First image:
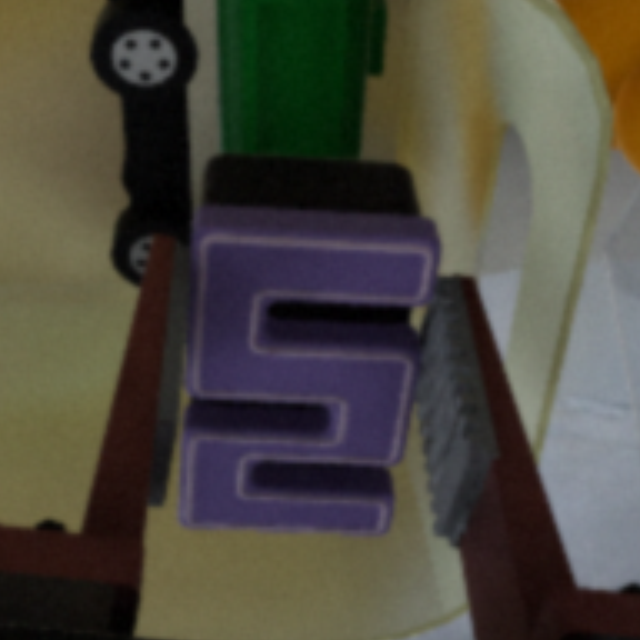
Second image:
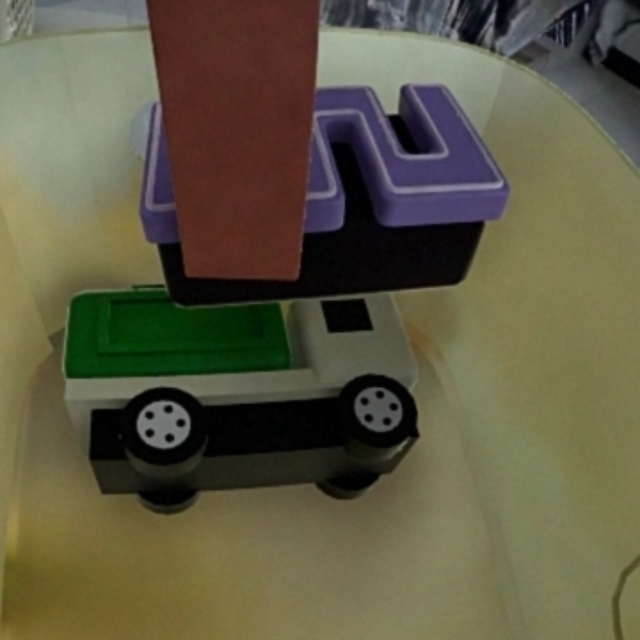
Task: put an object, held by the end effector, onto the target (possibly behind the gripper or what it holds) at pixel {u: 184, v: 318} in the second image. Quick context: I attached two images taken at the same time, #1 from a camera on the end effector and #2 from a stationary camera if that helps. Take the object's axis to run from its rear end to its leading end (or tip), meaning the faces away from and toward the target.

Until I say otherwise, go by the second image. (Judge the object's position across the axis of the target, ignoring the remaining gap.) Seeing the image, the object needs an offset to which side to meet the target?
The left
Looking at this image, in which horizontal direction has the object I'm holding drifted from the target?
To the right.
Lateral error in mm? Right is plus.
28 mm
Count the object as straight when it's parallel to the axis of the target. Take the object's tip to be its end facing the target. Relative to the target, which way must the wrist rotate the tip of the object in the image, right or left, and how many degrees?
Left, 7.3 degrees
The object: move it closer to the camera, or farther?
Closer
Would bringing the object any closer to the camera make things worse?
No
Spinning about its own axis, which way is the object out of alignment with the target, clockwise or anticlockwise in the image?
It's out clockwise.
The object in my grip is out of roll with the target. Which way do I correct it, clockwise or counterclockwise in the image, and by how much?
Counterclockwise, by 3.9°.
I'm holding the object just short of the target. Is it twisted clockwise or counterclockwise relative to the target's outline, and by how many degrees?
Clockwise, 3.9 degrees.
